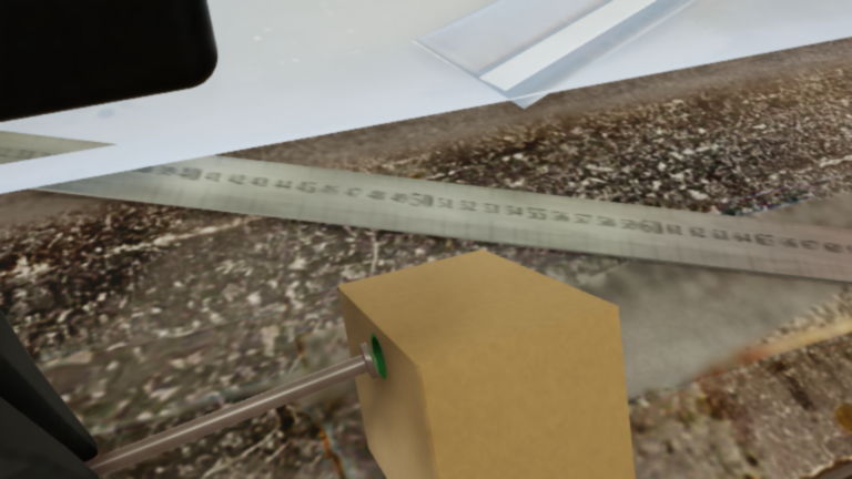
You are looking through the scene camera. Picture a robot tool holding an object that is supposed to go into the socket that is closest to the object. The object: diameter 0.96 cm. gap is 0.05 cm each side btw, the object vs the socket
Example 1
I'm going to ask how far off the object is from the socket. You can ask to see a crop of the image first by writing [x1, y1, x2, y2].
[250, 280, 410, 440]
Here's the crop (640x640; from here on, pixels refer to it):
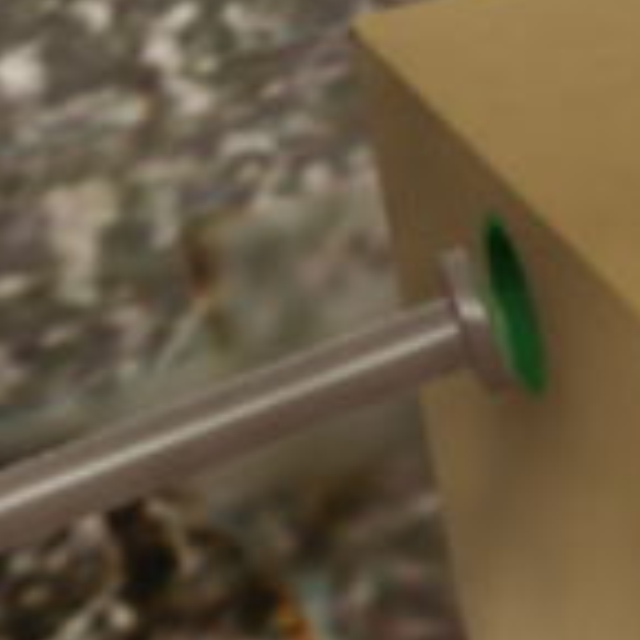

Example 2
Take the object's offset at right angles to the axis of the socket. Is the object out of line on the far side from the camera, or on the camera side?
On the camera side, 2.4 mm.

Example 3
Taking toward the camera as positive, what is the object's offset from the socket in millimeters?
2.4 mm

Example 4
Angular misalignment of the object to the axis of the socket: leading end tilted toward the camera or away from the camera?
Toward

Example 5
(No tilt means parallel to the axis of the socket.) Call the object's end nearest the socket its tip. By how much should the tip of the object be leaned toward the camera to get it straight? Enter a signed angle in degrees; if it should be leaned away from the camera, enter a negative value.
-12°

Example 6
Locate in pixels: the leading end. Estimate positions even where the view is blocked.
(504, 314)

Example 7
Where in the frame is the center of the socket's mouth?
(513, 304)

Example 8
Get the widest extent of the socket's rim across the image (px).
164

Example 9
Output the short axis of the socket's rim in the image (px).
33

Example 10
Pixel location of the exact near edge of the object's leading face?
(504, 316)

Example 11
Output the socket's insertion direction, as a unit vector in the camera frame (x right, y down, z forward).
[0.93, -0.22, 0.30]

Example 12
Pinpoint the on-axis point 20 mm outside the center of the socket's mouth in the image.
(208, 392)

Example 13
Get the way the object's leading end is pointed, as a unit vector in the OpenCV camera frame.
[0.93, -0.35, 0.12]

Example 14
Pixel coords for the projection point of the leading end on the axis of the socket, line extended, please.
(495, 309)

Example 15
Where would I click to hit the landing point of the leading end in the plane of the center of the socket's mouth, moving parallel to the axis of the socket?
(522, 309)
